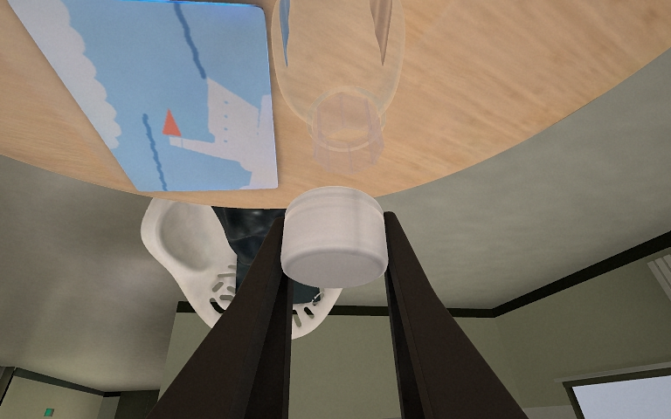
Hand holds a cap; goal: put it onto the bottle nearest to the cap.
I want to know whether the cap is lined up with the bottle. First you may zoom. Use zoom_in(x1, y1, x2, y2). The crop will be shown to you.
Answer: zoom_in(220, 80, 470, 330)
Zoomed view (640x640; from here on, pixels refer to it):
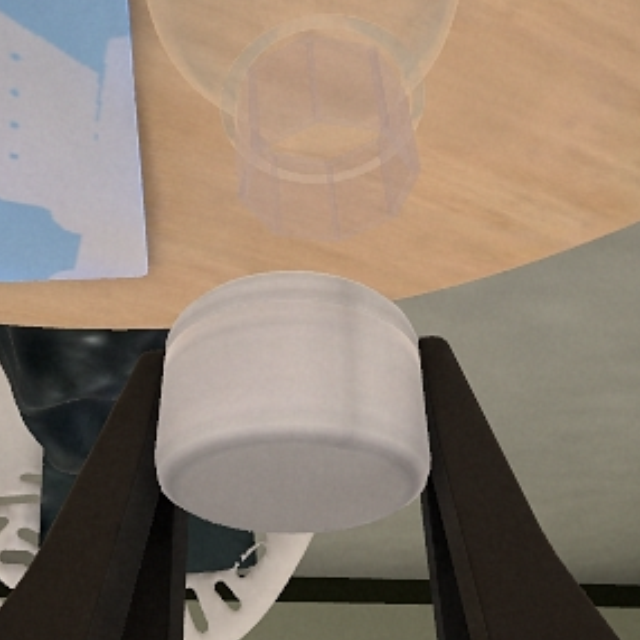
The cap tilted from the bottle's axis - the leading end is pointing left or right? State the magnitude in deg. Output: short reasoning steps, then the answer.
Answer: Leading end at (292, 336)
20 mm back along its center line: (292, 479)
If it were straight, that would be at (302, 478)
The difference has a component of 9.6 px left
At about 8.45 px/mm, that's 9.6 / 8.45 = 1.1 mm
Its back end leans asin(1.1 / 20) = 3° that way, so its leading end points right
=> Right, 3°
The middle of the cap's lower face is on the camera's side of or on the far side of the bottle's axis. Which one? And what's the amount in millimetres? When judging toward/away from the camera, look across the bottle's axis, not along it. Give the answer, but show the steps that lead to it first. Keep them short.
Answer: Leading end at (292, 336), bottle at (328, 184)
Gap along the axis ≈ 25.2 mm
Pushed straight on, it lands at (282, 193)
Its miss has a component of 5.0 px away from the camera
Scale that way ≈ 4.67 px/mm
Offset = 5.0 / 4.67 = 1.1 mm
=> Far side, 1.1 mm
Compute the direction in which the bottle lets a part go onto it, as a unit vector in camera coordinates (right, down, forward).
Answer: [-0.06, -0.84, 0.55]
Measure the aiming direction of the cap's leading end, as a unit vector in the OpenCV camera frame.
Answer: [0.00, -0.84, 0.55]
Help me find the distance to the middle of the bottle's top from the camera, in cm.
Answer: 12.3 cm
